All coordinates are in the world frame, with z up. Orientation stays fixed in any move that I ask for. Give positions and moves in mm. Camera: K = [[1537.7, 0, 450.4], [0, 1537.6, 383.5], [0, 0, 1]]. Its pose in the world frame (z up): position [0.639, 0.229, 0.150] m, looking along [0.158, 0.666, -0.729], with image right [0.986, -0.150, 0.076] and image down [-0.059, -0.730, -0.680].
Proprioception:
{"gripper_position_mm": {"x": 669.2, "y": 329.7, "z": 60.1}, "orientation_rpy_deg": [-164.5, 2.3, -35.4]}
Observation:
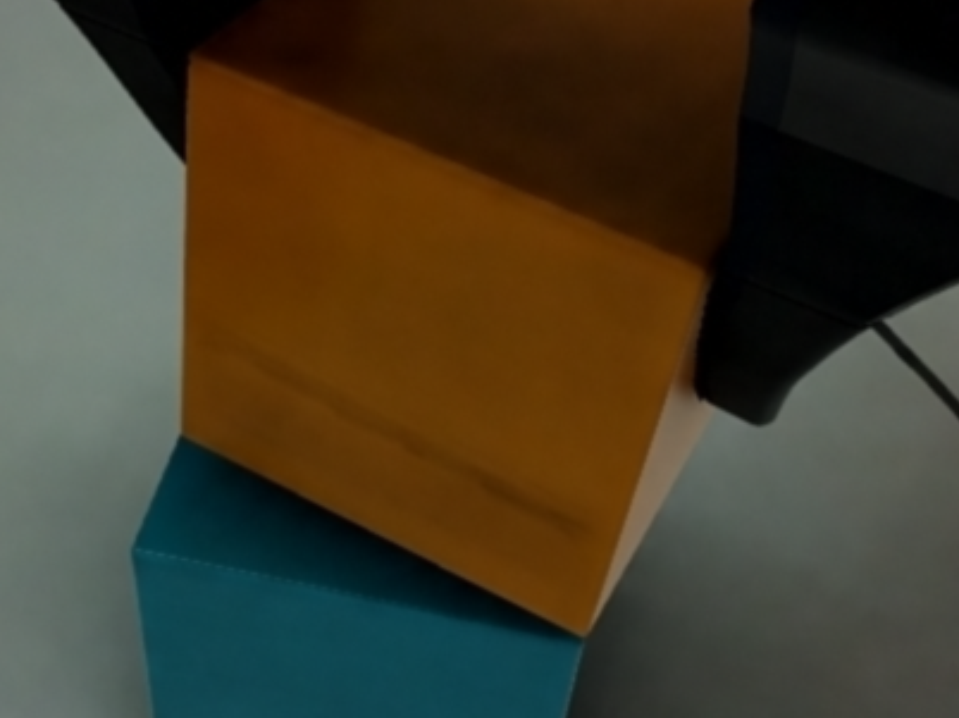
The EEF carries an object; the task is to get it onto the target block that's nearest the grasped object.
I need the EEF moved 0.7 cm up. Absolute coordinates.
{"x": 669.2, "y": 329.7, "z": 67.1}
